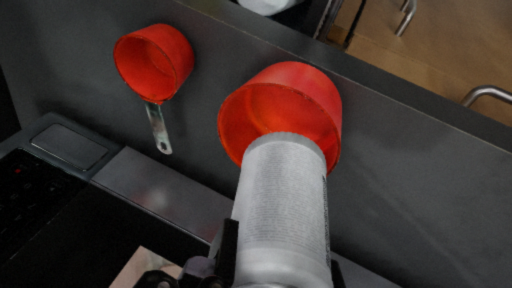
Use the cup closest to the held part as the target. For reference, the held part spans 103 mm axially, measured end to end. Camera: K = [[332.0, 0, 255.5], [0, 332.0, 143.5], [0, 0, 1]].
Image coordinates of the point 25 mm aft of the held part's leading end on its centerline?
[281, 189]
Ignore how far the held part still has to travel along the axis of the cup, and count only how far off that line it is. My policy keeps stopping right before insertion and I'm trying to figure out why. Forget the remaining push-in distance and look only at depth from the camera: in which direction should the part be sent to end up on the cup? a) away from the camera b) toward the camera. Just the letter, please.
a
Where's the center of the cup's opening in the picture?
[275, 141]
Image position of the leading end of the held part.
[284, 161]
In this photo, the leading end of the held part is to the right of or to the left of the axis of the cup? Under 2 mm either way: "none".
right
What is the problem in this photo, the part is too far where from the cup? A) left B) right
B
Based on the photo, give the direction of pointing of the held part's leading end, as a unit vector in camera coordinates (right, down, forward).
[0.12, -0.64, 0.76]
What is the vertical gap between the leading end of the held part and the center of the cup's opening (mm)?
23.3
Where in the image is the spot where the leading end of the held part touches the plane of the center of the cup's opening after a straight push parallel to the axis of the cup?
[294, 139]
